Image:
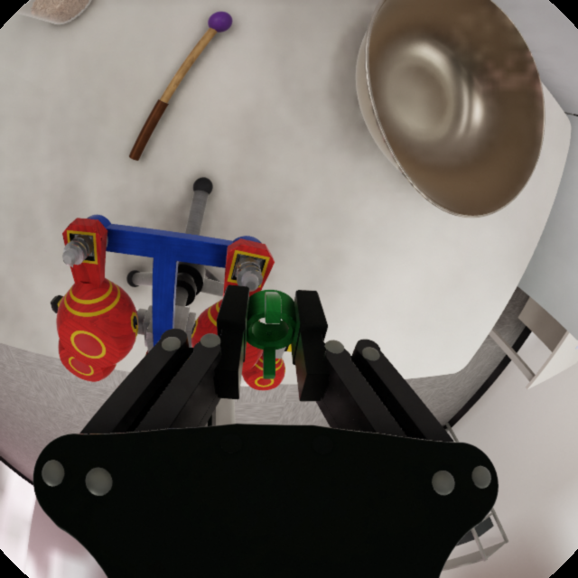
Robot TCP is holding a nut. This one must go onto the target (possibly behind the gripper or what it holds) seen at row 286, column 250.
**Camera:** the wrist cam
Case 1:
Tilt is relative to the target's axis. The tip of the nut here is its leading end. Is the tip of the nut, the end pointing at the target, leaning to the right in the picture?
Yes

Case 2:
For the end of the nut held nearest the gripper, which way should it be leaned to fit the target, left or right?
right

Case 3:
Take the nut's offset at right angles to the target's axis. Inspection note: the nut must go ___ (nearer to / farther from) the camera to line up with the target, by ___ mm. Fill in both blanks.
Farther from, 1.4 mm

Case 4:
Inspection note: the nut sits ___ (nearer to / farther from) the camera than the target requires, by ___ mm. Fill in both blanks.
Nearer to, 1.4 mm

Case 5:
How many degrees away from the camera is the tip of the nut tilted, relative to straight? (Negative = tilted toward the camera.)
-5°

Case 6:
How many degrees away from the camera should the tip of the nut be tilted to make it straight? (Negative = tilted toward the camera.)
5°

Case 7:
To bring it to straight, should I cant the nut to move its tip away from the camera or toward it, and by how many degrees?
Tip away from the camera, 5°

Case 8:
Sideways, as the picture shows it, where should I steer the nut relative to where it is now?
Further left

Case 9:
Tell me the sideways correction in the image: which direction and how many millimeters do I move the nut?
Left, 6.1 mm
